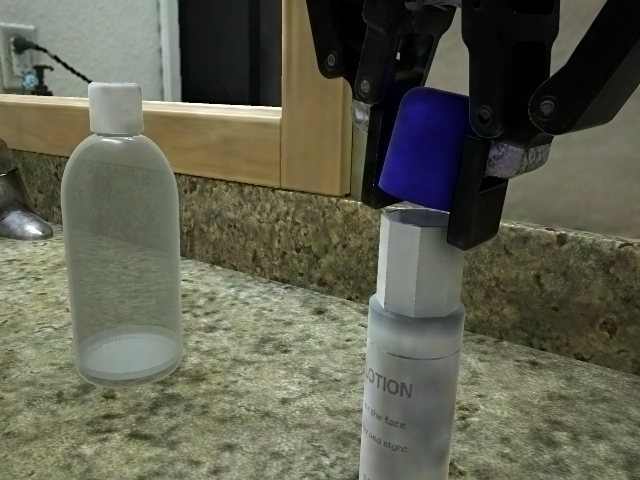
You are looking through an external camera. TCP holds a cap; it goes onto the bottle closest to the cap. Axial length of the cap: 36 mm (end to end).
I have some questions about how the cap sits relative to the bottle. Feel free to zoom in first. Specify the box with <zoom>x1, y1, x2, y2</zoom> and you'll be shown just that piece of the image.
<zoom>290, 40, 530, 280</zoom>
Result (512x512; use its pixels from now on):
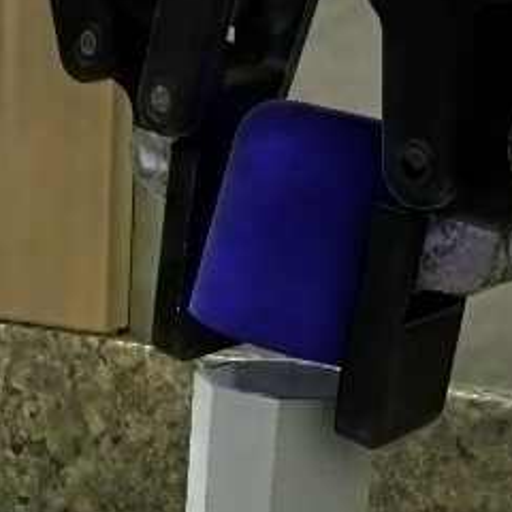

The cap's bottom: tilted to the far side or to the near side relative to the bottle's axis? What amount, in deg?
1 degree to the far side

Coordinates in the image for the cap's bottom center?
x=294, y=333

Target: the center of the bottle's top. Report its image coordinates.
x=286, y=378

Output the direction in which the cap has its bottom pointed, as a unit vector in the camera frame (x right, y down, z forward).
[-0.21, 0.93, 0.31]

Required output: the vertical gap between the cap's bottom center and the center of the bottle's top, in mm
7.3

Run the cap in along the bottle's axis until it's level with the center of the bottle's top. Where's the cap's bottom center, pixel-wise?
x=291, y=376
